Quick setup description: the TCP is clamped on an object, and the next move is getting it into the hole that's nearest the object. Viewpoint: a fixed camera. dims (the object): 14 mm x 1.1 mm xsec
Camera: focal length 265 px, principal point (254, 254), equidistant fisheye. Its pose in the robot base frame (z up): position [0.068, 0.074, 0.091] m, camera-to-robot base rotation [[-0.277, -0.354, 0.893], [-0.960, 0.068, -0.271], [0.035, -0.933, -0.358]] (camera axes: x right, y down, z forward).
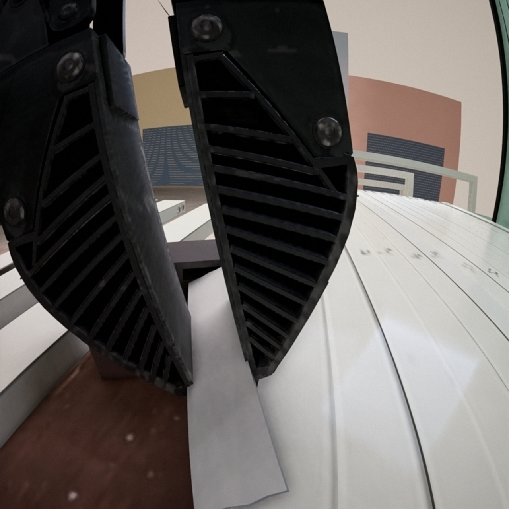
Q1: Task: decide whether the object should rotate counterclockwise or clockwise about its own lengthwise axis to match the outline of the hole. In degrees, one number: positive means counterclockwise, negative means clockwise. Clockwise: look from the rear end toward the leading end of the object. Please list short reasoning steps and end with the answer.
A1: Across its leading end, its midline runs from (189, 284) to (223, 266)
Matched to the hole, that would run from (186, 276) to (225, 274)
So it's rolled about 26° counterclockwise
Final answer: -26

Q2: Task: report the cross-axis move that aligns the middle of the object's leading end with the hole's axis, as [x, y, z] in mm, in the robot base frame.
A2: [0.0, -0.2, 0.1]

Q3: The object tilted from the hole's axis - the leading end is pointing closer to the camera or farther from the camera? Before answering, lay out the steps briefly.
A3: Leading end at (206, 275)
50 mm back along its center line: (218, 381)
If it were straight, that would be at (238, 381)
The difference has a component of 4.4 px closer to the camera
At about 3.22 px/mm, that's 4.4 / 3.22 = 1.4 mm
Its rear end leans asin(1.4 / 50) = 2° that way, so its leading end points farther from the camera
Final answer: farther

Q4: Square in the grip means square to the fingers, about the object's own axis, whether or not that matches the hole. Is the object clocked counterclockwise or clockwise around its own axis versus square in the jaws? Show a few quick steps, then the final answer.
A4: Across its leading end, its midline runs from (189, 284) to (223, 266)
Square in the fingers, that would run from (187, 280) to (225, 271)
So it's rolled about 14° counterclockwise
Final answer: counterclockwise

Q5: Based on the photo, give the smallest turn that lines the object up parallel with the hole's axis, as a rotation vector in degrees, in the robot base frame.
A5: [0, -1, 4]

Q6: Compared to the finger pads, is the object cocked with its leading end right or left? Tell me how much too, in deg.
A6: 0°

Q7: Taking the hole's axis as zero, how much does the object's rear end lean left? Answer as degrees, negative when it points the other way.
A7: +4

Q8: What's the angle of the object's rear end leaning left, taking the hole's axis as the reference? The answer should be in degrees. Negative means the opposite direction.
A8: +4

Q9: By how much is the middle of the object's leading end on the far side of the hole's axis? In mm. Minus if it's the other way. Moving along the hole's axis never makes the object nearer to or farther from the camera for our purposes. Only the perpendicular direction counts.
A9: +0.1

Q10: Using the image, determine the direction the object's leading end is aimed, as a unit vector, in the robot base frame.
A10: [1.00, -0.08, -0.01]
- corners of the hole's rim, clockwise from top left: (182, 269), (229, 265), (229, 276), (183, 280)
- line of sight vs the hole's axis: 26°
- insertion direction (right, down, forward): [-0.28, -0.35, 0.89]
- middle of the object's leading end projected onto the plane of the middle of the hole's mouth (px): (205, 273)
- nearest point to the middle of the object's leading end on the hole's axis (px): (207, 275)
